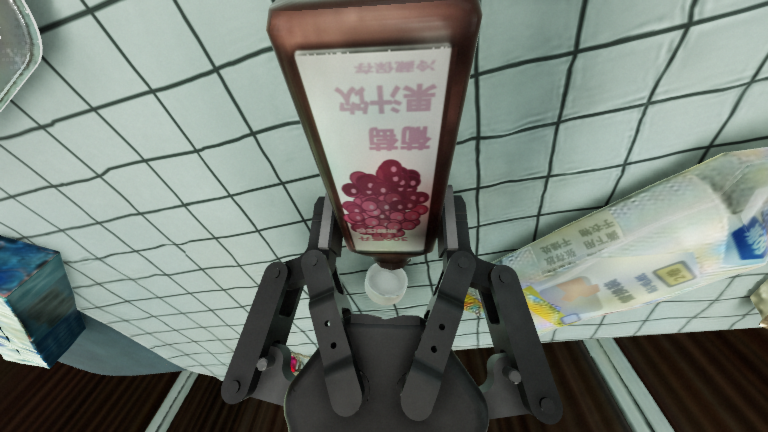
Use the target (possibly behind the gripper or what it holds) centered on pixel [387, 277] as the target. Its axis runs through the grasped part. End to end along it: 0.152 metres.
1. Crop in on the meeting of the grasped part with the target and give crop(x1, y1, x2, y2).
crop(240, 60, 520, 340)
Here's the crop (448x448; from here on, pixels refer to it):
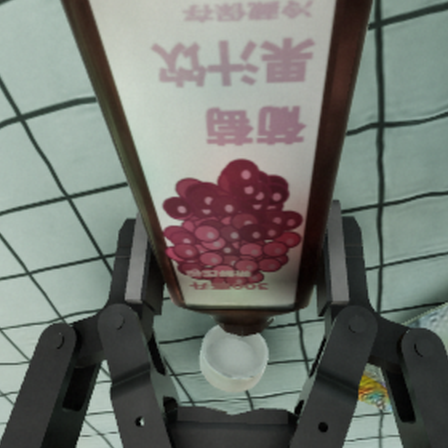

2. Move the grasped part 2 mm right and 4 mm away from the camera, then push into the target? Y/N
No. Tilt the grasped part's back end 9° right and 16° away from the camera, pivoting on its leading end. Then make that move, and push it straight in.
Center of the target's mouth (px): (235, 348)
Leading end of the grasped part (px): (244, 306)
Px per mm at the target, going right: 1.8
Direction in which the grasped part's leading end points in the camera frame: [0.06, 0.60, 0.80]
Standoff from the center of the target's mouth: 39 mm
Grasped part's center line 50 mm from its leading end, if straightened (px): (266, 223)
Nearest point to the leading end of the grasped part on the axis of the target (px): (248, 301)
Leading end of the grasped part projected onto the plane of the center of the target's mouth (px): (231, 353)
